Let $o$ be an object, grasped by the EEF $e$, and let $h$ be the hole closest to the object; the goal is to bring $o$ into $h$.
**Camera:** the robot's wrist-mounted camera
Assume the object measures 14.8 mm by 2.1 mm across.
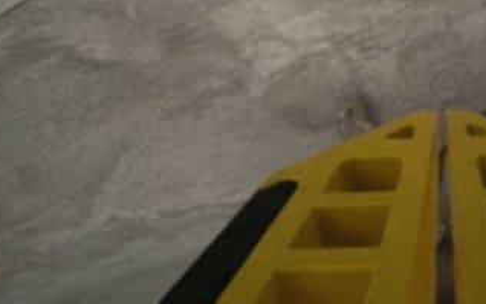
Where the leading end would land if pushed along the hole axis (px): (436, 246)
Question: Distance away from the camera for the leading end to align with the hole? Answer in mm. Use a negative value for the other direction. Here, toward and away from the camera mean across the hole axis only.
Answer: 0.5
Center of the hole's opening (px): (434, 243)
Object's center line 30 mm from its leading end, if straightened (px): (447, 152)
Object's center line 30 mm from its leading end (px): (446, 150)
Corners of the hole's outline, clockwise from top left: (440, 211), (453, 218), (427, 281), (412, 272)
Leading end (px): (437, 238)
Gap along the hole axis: 2.9 mm
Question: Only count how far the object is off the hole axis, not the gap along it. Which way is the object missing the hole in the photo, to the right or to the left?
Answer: It's missing it to the right.
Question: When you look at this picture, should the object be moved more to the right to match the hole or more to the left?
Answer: left
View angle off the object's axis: 33°
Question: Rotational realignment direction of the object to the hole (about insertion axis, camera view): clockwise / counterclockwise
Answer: counterclockwise
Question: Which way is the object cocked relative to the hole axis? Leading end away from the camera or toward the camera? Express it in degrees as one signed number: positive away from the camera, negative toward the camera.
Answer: -1
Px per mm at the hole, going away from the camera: 4.2
